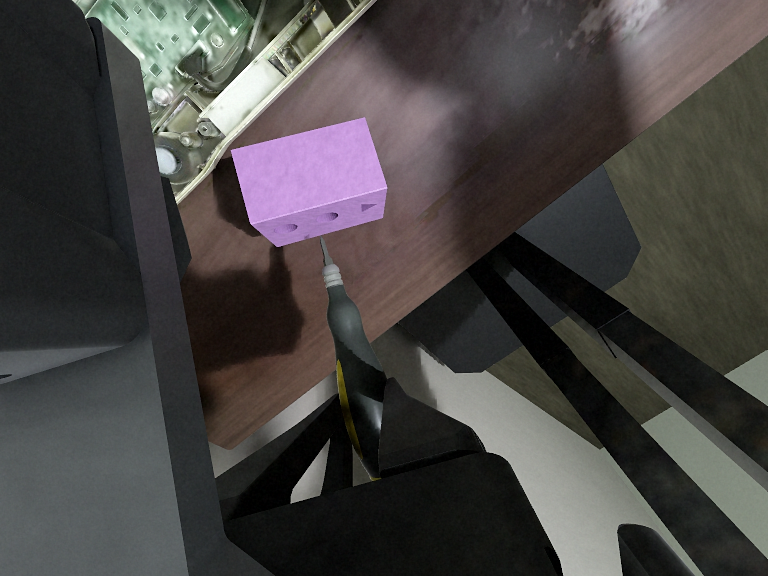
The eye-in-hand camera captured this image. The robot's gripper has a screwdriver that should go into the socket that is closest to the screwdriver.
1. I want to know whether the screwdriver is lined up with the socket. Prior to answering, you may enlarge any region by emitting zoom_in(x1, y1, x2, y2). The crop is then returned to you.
zoom_in(240, 200, 370, 330)
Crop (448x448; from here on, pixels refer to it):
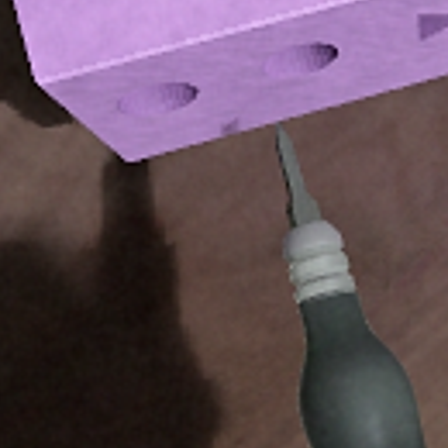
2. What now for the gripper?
Move the screwdriver 5 mm right and 2 mm towards the camera. Then guide it straight in.
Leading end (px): [277, 122]
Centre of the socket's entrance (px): [299, 61]
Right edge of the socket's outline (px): [338, 51]
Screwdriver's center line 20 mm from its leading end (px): [318, 265]
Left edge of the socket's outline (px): [260, 71]
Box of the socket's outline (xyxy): [259, 42, 338, 78]
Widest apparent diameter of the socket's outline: 81 px
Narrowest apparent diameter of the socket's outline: 30 px
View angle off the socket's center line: 69 deg
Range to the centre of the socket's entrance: 14.3 cm
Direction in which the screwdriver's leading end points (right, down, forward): [-0.29, -0.95, 0.11]
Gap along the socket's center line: 7 mm
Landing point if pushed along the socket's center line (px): [264, 77]
